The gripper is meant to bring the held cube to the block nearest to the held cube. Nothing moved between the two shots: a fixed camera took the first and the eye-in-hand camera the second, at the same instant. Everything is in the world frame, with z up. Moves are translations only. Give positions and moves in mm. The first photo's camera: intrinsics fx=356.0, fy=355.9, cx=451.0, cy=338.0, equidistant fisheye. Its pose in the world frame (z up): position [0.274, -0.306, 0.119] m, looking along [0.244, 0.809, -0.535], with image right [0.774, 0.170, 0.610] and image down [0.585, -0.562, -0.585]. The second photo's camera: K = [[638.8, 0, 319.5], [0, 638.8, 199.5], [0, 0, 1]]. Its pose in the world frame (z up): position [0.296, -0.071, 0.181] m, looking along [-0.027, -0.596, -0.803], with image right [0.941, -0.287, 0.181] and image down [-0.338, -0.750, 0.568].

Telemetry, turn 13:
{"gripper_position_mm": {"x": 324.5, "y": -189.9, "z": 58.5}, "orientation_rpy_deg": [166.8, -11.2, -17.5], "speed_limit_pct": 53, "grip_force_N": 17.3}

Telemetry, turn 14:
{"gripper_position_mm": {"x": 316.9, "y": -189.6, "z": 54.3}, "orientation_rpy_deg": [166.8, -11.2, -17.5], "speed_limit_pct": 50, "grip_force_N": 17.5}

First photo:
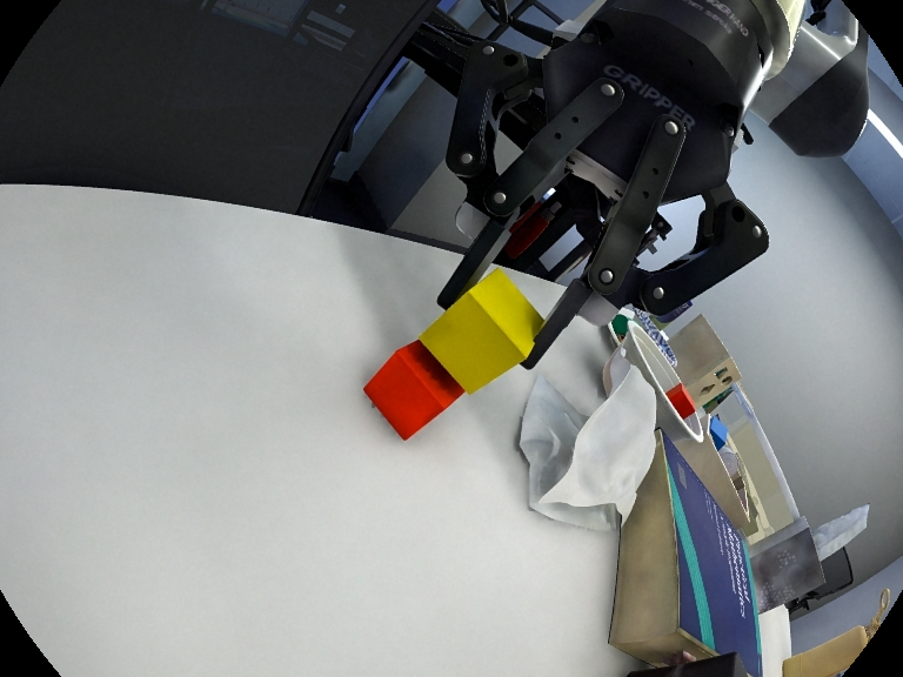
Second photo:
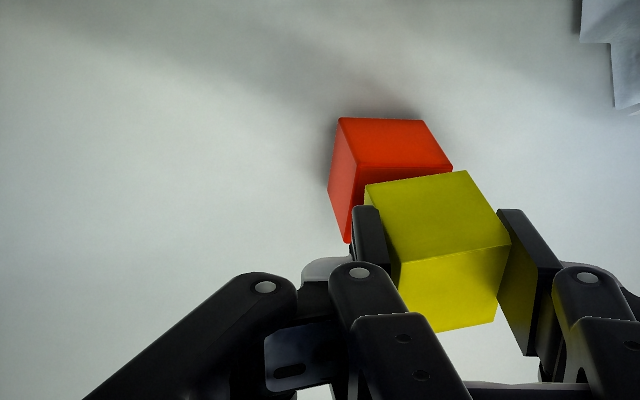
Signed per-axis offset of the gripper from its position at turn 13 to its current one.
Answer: {"x": -7.6, "y": 0.3, "z": -4.2}
